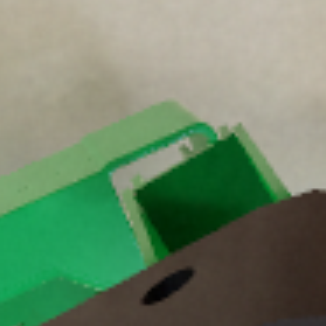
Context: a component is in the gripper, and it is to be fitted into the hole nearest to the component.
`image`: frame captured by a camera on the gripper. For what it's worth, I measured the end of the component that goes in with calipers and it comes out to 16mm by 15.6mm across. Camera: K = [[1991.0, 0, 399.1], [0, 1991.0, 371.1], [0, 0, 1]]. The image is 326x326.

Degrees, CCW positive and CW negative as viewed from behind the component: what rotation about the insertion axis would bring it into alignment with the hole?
-7°
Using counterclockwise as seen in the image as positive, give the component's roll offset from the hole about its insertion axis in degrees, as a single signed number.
7
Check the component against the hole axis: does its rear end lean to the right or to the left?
Left
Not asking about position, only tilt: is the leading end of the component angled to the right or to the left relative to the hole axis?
Right
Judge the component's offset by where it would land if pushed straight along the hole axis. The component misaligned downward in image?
No
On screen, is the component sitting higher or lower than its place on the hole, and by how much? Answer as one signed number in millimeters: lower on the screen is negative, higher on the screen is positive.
+3.5 mm
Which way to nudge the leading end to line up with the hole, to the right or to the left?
Left
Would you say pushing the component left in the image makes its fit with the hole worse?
No
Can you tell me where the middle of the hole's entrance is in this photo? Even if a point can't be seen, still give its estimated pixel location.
(177, 199)
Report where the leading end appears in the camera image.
(205, 196)
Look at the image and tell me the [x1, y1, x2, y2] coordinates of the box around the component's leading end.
[130, 123, 278, 268]
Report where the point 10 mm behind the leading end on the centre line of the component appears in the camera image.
(213, 213)
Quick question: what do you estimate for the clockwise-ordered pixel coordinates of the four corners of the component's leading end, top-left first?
(130, 178), (225, 123), (278, 214), (185, 268)
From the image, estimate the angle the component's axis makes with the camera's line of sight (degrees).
15 degrees
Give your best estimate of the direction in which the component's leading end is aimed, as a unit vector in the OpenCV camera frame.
[-0.21, -0.31, 0.93]
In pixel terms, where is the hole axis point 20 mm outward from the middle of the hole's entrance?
(202, 225)
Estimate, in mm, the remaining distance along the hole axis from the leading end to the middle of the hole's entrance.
Hard to tell when looking along the axis: roughly 4 to 36 mm. A side view would settle it.
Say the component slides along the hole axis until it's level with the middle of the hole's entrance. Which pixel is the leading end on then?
(183, 176)
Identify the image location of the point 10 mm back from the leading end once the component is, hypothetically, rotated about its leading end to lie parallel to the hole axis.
(219, 210)
